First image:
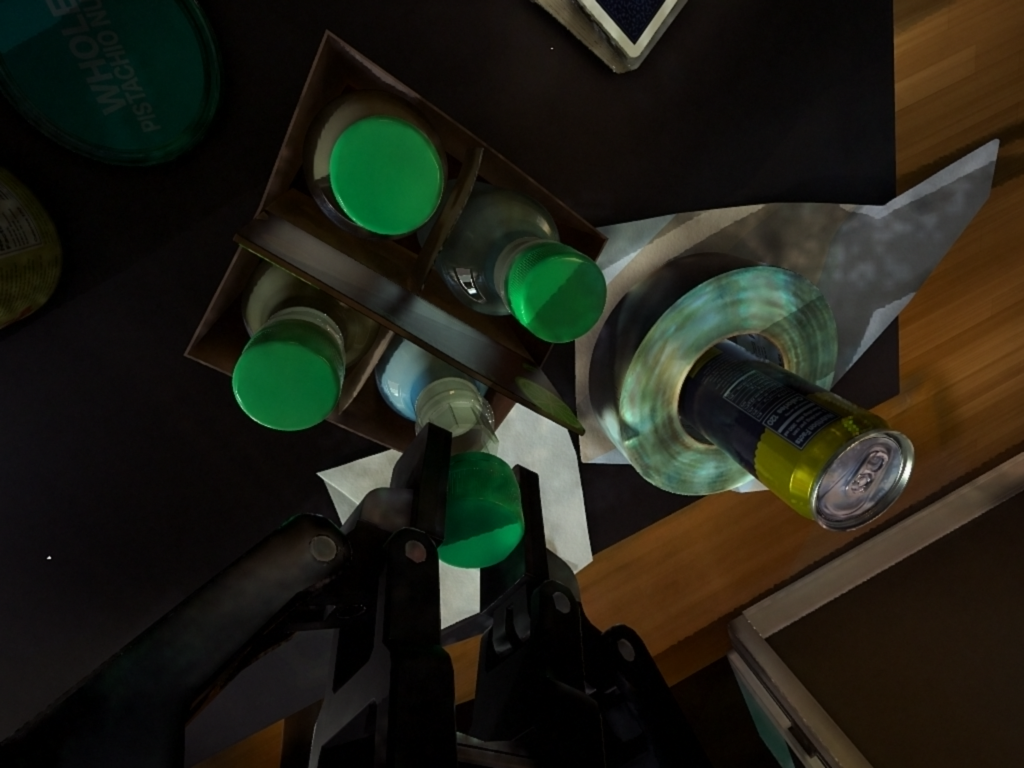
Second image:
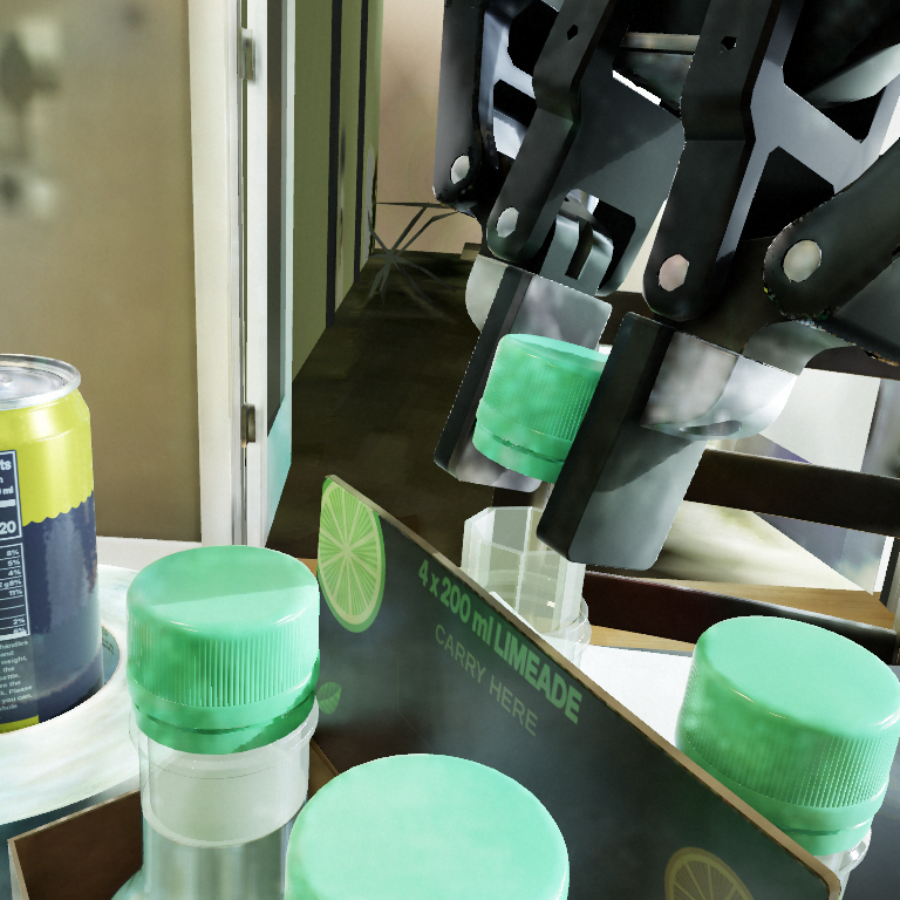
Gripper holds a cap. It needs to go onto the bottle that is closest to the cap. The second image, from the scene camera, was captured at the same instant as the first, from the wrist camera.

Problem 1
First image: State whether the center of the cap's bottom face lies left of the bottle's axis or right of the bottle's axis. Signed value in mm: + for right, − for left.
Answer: -1.6
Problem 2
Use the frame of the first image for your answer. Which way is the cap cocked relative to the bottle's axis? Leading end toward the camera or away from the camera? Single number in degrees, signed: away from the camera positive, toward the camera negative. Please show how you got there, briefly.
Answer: Leading end at (471, 486)
10 mm back along its center line: (473, 512)
If it were straight, that would be at (479, 508)
The difference has a component of 2.2 px away from the camera
At about 3.03 px/mm, that's 2.2 / 3.03 = 0.7 mm
Its tail end leans asin(0.7 / 10) = 4° that way, so its leading end points toward the camera
So: -4
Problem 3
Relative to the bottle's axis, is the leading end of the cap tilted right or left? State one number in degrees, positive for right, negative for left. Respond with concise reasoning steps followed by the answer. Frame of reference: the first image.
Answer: Leading end at (471, 486)
10 mm back along its center line: (473, 512)
If it were straight, that would be at (479, 508)
The difference has a component of 6.7 px left
At about 3.85 px/mm, that's 6.7 / 3.85 = 1.7 mm
Its tail end leans asin(1.7 / 10) = 10° that way, so its leading end points right
So: +10
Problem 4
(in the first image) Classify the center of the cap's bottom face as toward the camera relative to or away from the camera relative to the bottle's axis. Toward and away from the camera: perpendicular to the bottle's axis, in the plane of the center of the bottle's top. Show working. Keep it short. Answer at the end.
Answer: The first image: leading end at (471, 486), bottle at (465, 453)
The second image: leading end at (544, 460), bottle at (526, 529)
Let g be the gap along the axis, d the offset away from the first image's camera, and s the offset to the right in the first image
s ≈ -1.6 mm
In the first image it looks 9.2 mm out along the axis: 0.54 g + 0.84 d + 0.01 s = 9.2
In the second image it looks 11.8 mm out along the axis: 0.92 g + 0.4 d + 0.01 s = 11.8
Solving: g = 11.2 mm, d = 3.8 mm
So: Away
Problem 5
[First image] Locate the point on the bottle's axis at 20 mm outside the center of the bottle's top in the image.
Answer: (480, 492)
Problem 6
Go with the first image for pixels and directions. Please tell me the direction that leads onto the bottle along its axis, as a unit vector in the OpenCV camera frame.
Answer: [-0.26, -0.39, 0.88]
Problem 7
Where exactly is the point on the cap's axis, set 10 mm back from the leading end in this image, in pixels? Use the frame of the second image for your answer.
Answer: (561, 403)
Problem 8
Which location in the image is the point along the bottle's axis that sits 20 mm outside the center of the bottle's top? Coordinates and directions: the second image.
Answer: (539, 415)
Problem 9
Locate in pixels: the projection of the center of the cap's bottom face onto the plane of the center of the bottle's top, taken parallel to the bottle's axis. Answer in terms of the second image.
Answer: (537, 521)
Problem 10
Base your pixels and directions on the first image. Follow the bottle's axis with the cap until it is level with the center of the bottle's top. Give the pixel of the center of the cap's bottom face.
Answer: (464, 465)
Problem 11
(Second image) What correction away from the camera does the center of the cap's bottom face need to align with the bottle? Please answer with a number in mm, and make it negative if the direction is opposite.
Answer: -3.7
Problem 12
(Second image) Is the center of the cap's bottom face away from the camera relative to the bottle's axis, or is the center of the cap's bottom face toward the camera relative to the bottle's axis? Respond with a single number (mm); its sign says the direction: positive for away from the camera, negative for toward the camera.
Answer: +3.7
